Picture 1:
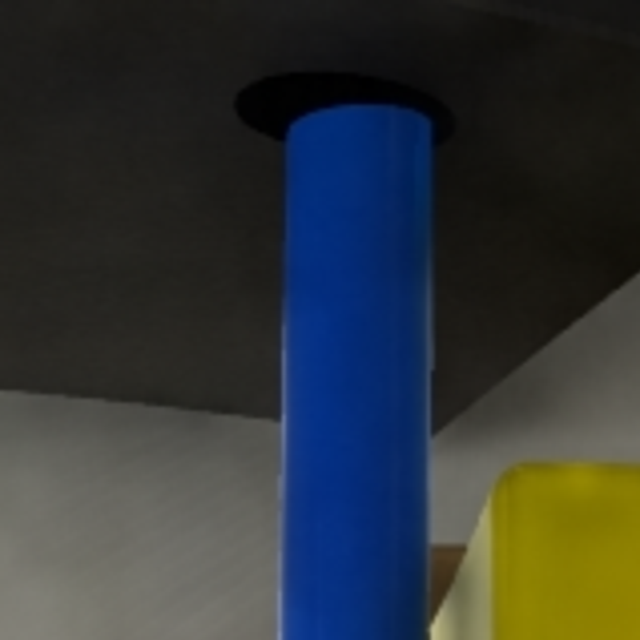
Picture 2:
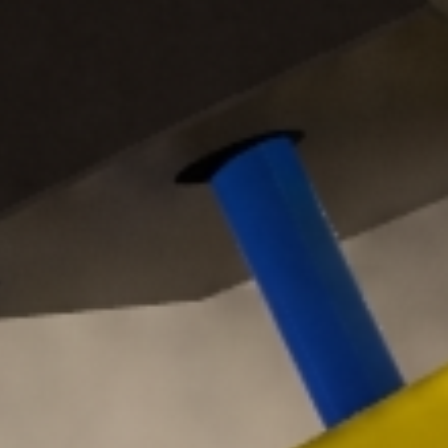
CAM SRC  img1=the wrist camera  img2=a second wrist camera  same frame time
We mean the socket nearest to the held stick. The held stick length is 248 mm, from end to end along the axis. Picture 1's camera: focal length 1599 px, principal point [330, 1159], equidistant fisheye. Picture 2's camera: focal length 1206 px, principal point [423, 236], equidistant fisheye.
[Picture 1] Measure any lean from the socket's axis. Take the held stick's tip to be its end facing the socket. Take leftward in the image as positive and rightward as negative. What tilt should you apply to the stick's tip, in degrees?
-6.3°
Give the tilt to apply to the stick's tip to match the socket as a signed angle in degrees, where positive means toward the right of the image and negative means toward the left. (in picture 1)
+6.3°
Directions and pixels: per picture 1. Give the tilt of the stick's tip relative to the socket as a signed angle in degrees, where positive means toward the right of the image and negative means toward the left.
-6.3°
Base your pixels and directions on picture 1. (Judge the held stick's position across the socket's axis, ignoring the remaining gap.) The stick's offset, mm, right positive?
1 mm
